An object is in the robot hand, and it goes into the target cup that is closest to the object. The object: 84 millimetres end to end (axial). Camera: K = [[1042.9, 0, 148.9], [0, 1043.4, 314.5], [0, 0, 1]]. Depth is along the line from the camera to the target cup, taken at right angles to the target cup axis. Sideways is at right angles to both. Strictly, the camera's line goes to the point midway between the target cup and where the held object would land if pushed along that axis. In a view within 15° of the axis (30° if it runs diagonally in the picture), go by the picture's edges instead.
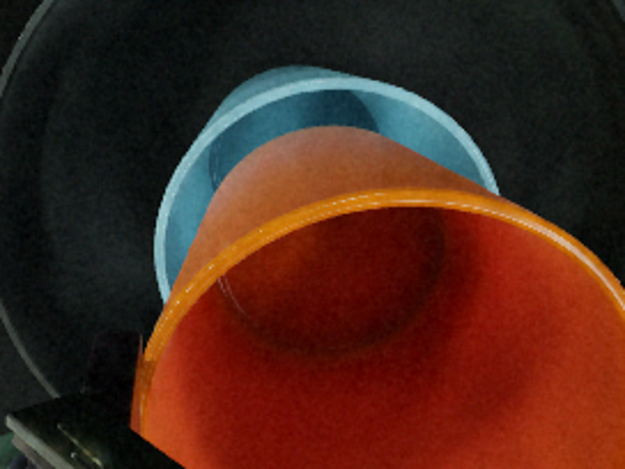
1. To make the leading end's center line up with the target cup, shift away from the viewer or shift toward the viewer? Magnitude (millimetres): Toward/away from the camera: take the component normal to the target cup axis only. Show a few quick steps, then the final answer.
Leading end at (324, 245), target cup at (328, 254)
Gap along the axis ≈ 1.4 mm
Pushed straight in, it lands at (323, 242)
Its miss has a component of 12.1 px toward the viewer
Scale that way ≈ 4.18 px/mm
Offset = 12.1 / 4.18 = 2.9 mm
Answer: 2.9 mm away
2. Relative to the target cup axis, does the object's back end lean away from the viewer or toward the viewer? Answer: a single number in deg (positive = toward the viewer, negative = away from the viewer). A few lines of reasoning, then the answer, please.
Leading end at (324, 245)
50 mm back along its center line: (357, 342)
If it were straight, that would be at (357, 338)
The difference has a component of 3.8 px away from the viewer
At about 5.06 px/mm, that's 3.8 / 5.06 = 0.8 mm
Its back end leans asin(0.8 / 50) = 1° that way, so its leading end points toward the viewer
Answer: -1
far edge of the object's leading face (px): (361, 348)
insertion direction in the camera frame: [0.04, -0.39, 0.92]
